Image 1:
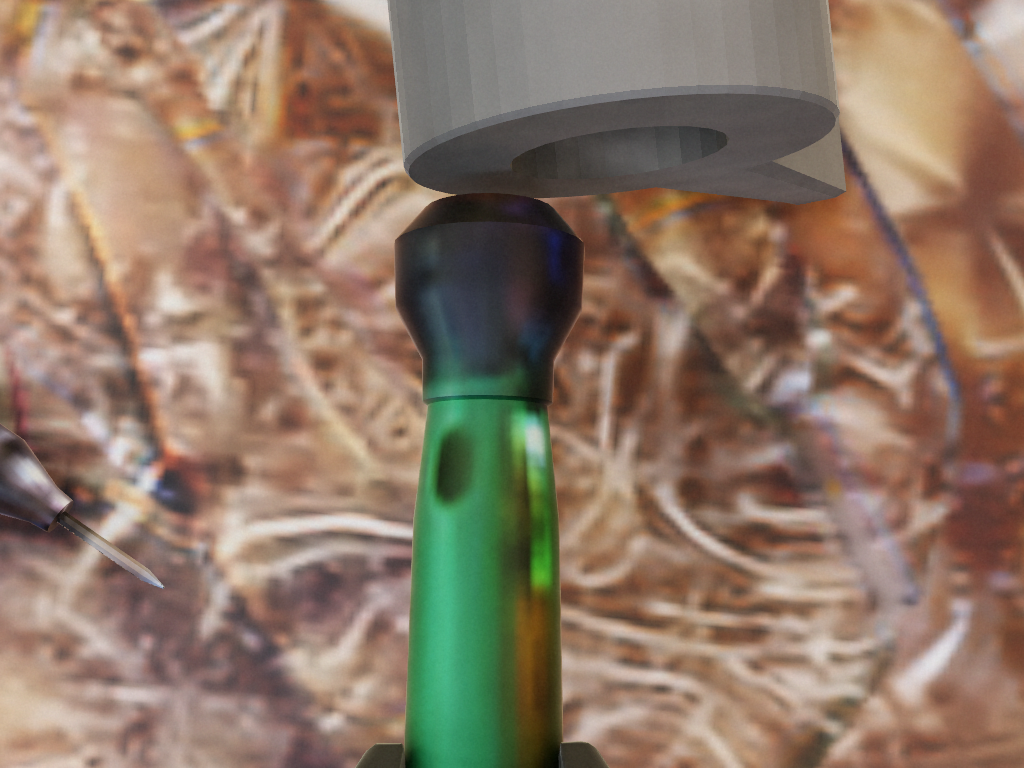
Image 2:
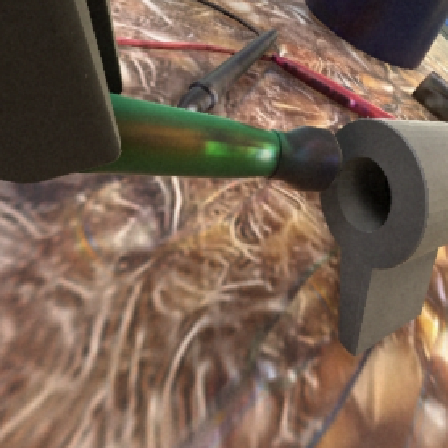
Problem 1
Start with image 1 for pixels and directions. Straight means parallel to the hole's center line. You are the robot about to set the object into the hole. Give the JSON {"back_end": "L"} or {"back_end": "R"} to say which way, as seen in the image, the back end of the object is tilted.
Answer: {"back_end": "L"}

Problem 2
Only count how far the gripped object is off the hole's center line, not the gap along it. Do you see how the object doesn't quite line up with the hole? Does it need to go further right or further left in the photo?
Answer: It needs to go further right.

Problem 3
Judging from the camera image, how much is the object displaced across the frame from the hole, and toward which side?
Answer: 13.6 mm toward the left

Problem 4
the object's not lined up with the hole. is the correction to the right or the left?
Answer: to the right

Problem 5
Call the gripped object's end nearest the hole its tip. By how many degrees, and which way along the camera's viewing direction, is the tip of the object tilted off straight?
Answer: 7° away from the camera
